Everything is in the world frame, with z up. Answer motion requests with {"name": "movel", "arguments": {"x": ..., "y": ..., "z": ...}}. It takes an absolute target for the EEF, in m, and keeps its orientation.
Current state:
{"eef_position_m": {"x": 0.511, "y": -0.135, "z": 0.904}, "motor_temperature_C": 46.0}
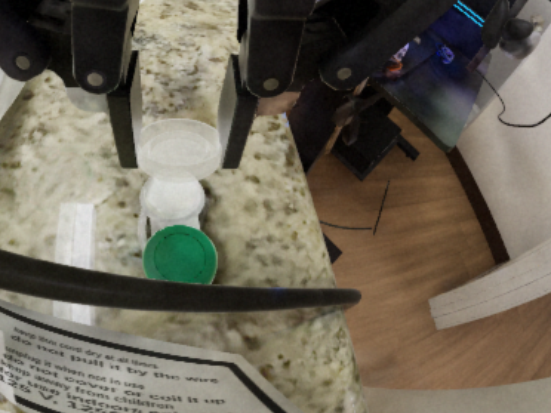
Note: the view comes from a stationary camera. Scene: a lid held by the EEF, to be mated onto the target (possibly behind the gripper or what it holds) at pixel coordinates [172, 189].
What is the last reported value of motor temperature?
46.0 C
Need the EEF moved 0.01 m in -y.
{"name": "movel", "arguments": {"x": 0.511, "y": -0.145, "z": 0.904}}
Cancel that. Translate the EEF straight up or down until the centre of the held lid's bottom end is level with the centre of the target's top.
{"name": "movel", "arguments": {"x": 0.511, "y": -0.135, "z": 0.869}}
